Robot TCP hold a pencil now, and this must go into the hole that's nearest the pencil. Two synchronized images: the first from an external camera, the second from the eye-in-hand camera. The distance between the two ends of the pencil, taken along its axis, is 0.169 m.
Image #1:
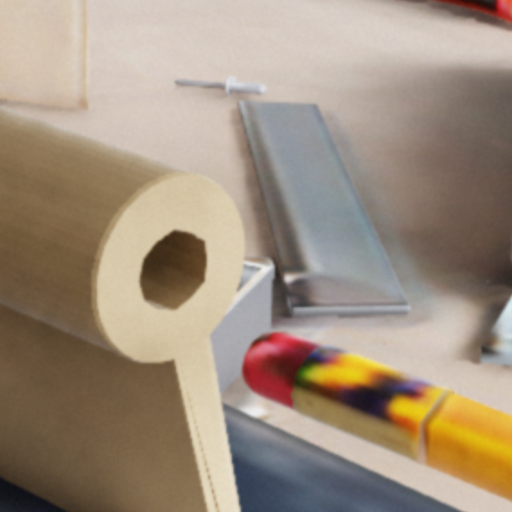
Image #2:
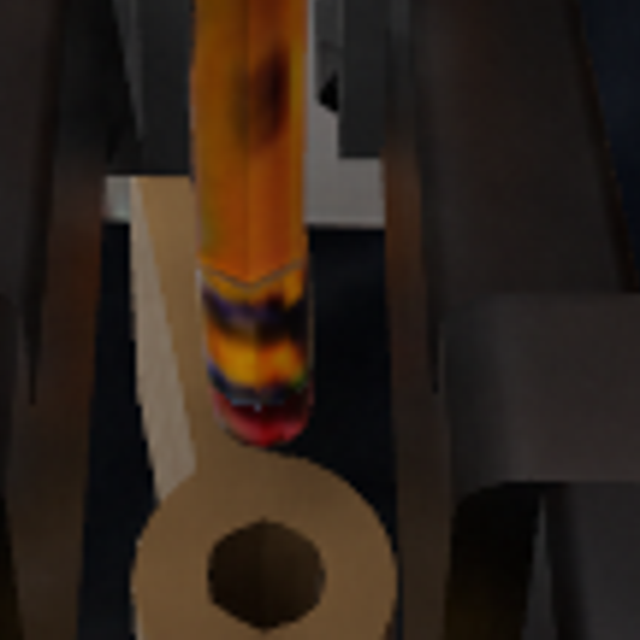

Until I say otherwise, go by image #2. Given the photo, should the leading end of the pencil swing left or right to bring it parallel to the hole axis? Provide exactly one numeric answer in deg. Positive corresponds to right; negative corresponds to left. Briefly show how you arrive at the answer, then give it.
Leading end at (261, 416)
30 mm back along its center line: (254, 179)
If it were straight, that would be at (264, 182)
The difference has a component of 9.9 px left
At about 14.19 px/mm, that's 9.9 / 14.19 = 0.7 mm
Its tail end leans asin(0.7 / 30) = 1° that way, so its leading end points right
=> -1
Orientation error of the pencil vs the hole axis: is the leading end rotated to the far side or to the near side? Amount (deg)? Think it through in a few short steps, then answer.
If it were straight, the pencil would be seen about 31° from end-on
It's seen about 31° from end-on
Its tail end leans 31 - 31 = 0°
=> 0°
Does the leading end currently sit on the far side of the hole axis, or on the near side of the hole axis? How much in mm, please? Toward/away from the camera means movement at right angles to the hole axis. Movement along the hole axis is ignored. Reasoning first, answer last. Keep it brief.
Image #2: leading end at (261, 416), hole at (265, 574)
Image #1: leading end at (261, 359), hole at (174, 270)
Let g be the gap along the axis, d the offset away from image #2's camera, and s the offset to the right in image #2
s ≈ -0.5 mm
In image #2 it looks 11.3 mm out along the axis: 0.46 g + 0.89 d = 11.3
In image #1 it looks 11.3 mm out along the axis: 0.73 g + 0.33 d - 0.6 s = 11.3
Solving: g = 12.2 mm, d = 6.4 mm
=> Far side, 6.4 mm
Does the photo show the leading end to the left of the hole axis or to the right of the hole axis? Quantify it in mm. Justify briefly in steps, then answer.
Leading end at (261, 416), hole at (265, 574)
Gap along the axis ≈ 12.2 mm
Pushed straight in, it lands at (260, 498)
Its miss has a component of 5.7 px left
Scale that way ≈ 12.5 px/mm
Offset = 5.7 / 12.5 = 0.5 mm
=> Left, 0.5 mm
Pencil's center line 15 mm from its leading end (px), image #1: (375, 404)
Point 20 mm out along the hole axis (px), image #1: (318, 326)
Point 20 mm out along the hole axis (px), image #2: (267, 436)
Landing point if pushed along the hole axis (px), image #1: (177, 324)
